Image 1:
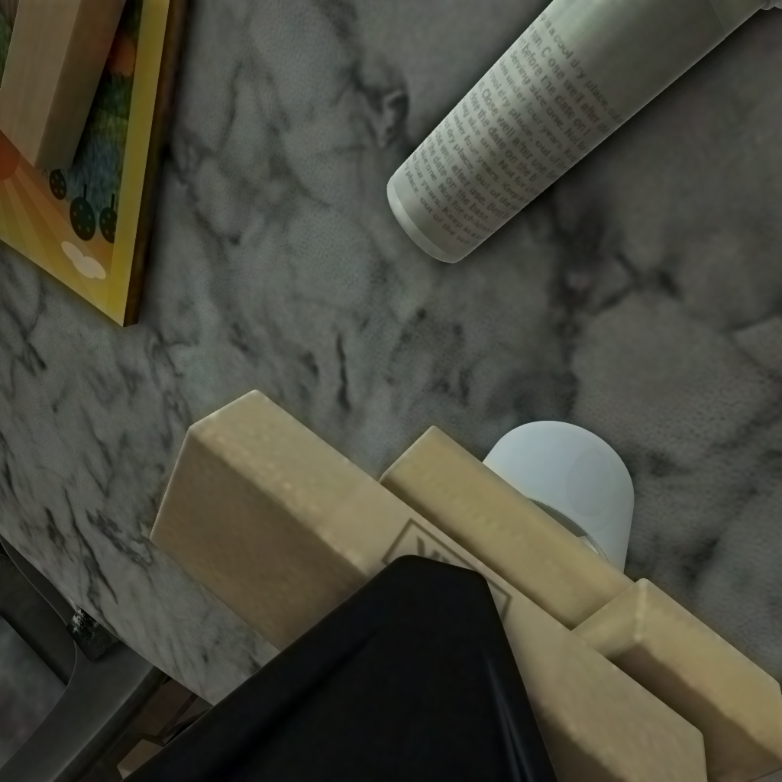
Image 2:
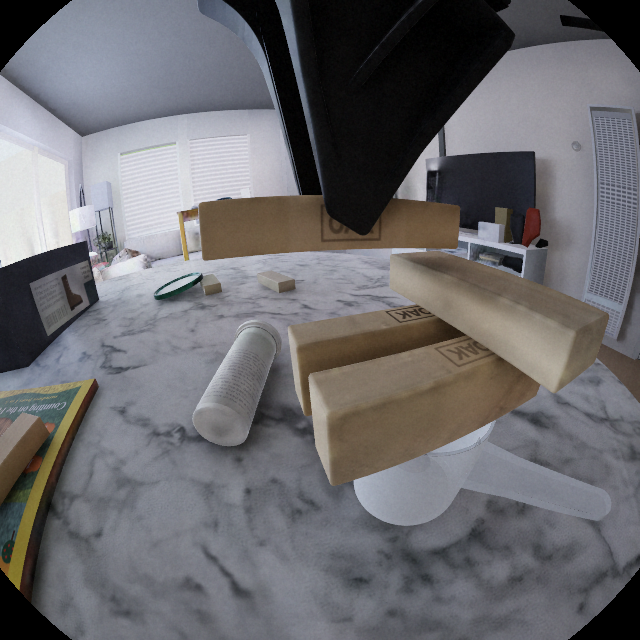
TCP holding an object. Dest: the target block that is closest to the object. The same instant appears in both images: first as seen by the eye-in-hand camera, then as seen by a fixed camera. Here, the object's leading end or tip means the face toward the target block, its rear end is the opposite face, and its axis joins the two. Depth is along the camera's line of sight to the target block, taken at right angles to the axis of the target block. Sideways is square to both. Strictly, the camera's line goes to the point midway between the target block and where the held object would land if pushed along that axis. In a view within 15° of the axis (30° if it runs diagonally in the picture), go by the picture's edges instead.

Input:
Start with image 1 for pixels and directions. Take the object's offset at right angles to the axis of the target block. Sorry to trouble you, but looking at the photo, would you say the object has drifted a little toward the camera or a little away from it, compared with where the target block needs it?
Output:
toward
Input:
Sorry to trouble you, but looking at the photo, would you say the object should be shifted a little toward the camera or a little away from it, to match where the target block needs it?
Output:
away
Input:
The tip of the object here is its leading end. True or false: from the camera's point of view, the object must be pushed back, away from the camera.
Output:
True
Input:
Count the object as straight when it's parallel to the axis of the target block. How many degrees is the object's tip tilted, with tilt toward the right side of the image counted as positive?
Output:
-3°
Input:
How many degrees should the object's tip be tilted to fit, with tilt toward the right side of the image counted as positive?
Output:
3°
